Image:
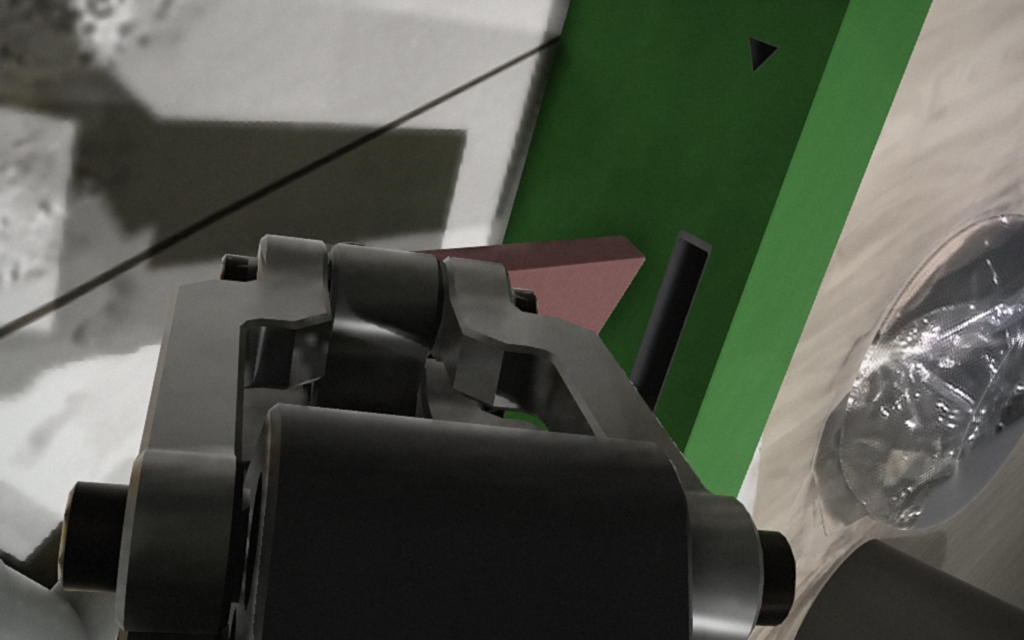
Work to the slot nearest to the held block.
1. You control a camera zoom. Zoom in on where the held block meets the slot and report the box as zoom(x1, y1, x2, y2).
zoom(480, 70, 850, 440)
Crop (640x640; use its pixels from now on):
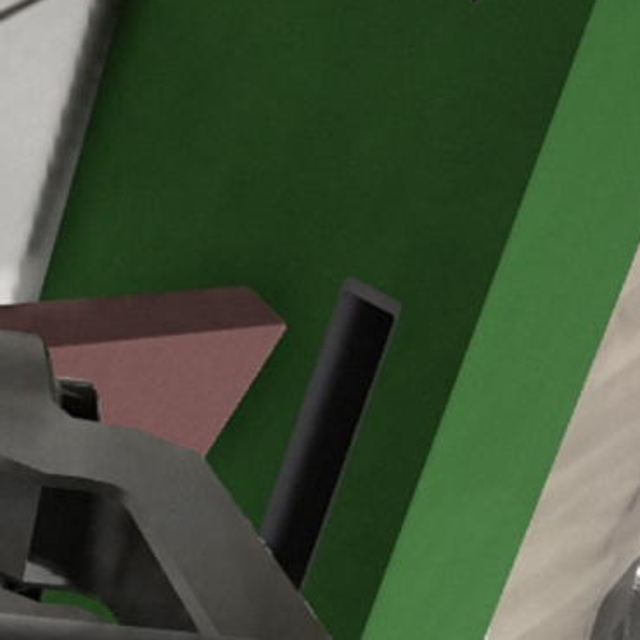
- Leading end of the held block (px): x=194, y=425
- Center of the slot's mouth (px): x=318, y=450
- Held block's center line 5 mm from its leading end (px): x=167, y=430
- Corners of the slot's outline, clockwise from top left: x=343, y=288, x=396, y=315, x=294, y=605, x=246, y=575
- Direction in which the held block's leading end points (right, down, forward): [0.66, -0.12, 0.74]
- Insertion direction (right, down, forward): [0.66, -0.12, 0.74]
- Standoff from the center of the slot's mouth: 15.8 mm
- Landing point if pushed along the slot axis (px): x=275, y=409

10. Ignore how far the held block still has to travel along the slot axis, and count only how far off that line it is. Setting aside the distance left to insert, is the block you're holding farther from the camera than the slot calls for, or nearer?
Farther

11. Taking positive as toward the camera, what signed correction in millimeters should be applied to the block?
+4.9 mm

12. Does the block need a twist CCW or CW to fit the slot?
It needs a 15° twist CCW.
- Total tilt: 0°
